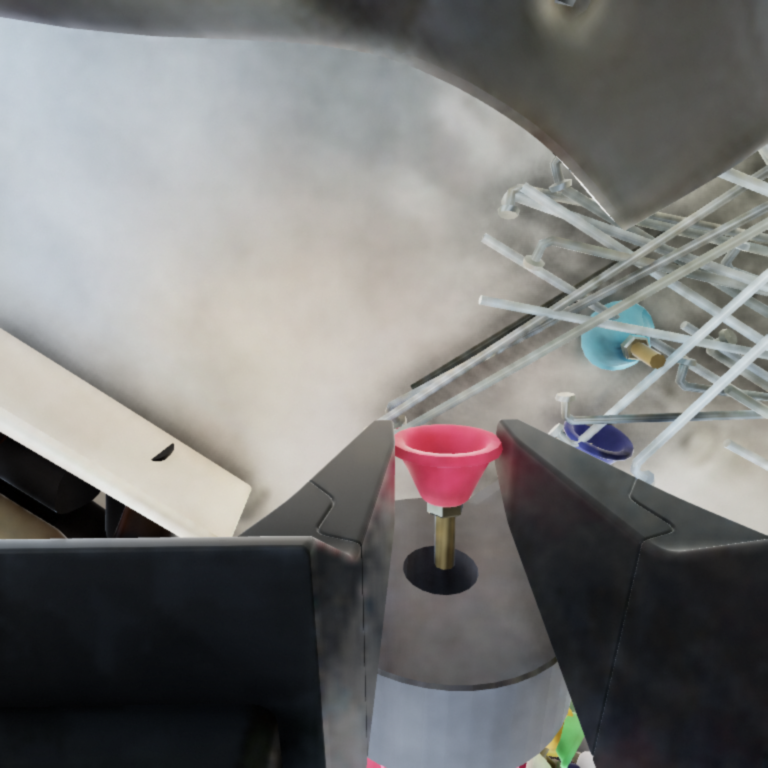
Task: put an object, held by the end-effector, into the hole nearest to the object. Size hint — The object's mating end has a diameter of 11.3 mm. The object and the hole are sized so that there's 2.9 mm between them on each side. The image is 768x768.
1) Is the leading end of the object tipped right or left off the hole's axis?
Right

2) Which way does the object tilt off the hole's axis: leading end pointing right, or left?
Right

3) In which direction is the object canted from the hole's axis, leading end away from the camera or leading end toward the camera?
Toward

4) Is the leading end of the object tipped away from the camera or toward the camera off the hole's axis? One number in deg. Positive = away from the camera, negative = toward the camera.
-7

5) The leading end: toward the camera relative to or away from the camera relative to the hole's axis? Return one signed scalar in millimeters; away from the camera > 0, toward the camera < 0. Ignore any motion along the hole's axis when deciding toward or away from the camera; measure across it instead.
-4.7

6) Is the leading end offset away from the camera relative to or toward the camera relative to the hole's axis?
Toward
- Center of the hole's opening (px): (440, 568)
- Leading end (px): (444, 564)
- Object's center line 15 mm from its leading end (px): (445, 499)
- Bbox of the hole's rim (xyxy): [403, 545, 478, 594]
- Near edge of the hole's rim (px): (438, 594)
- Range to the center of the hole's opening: 12.7 cm
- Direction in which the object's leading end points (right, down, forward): [0.01, 0.98, 0.20]
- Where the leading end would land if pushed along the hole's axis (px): (443, 583)
